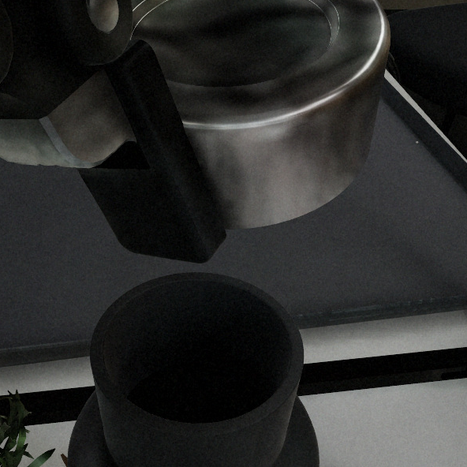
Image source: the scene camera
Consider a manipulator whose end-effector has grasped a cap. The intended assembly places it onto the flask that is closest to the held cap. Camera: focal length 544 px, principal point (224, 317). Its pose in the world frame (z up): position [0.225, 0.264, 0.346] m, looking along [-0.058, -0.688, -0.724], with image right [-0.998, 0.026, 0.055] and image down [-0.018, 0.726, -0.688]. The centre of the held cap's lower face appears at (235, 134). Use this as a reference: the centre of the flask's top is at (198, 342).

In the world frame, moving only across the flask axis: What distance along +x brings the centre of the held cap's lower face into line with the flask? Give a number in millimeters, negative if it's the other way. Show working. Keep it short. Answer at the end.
Move right ≈ -5.6 mm, along [-1.00, 0.05, 0.00]
Move to the far side ≈ -27.1 mm, along [-0.05, -1.00, 0.00]
x: -5.6 × -1.0 + -27.1 × -0.05 = 7.0 mm
=> 7.0
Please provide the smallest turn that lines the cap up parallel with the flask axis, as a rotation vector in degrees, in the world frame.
[9, -7, 0]
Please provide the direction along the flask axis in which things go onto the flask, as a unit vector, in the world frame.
[0.00, 0.00, -1.00]
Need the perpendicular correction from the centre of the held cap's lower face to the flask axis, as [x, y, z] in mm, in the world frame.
[6.9, 26.8, 0.0]
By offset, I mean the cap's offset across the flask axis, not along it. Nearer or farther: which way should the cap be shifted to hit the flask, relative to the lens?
Nearer
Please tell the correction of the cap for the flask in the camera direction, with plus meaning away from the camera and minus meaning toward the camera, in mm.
-27.1 mm
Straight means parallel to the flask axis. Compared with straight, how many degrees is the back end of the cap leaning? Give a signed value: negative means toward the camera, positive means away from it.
-9°
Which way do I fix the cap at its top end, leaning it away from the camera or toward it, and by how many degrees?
Away from the camera, 9°
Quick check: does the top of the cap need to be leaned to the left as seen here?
No.
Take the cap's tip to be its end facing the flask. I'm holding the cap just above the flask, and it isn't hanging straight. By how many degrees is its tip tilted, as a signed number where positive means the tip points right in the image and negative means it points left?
6°
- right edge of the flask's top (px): (305, 348)
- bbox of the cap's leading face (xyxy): [103, 60, 370, 231]
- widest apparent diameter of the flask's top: 216 px
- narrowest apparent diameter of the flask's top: 164 px
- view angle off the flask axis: 41 deg
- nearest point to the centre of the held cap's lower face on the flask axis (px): (202, 207)
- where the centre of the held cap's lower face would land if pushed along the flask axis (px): (225, 265)
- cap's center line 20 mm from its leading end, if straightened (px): (242, 33)
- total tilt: 11 deg
